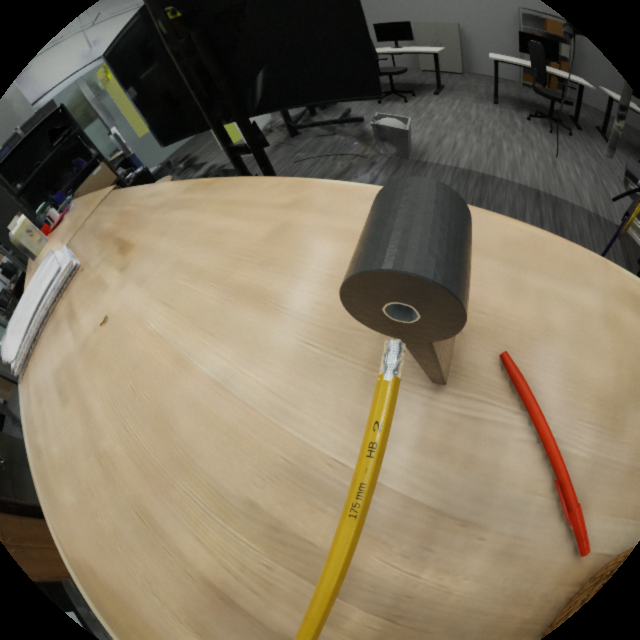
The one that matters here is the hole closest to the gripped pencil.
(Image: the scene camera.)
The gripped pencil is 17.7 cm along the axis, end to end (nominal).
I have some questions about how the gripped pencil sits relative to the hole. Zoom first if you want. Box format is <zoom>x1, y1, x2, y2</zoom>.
<zoom>300, 260, 480, 440</zoom>
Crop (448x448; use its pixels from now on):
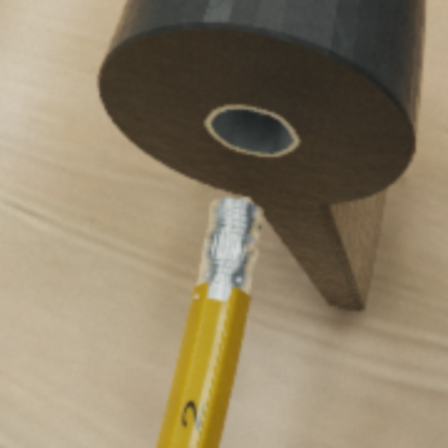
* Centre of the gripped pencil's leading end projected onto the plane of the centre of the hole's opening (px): (251, 152)
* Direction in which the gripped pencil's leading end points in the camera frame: [0.26, -0.89, 0.38]
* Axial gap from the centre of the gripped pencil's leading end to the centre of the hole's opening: 9.2 mm

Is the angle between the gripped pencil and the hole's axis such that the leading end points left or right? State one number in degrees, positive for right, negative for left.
-5

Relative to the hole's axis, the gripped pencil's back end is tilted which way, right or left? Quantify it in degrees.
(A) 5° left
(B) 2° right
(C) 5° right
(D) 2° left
C
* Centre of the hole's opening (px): (252, 132)
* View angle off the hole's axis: 61°
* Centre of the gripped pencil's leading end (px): (236, 208)

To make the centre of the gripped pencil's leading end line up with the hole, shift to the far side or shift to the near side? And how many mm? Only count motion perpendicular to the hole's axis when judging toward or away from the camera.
Near side, 5.8 mm
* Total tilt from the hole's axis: 5°
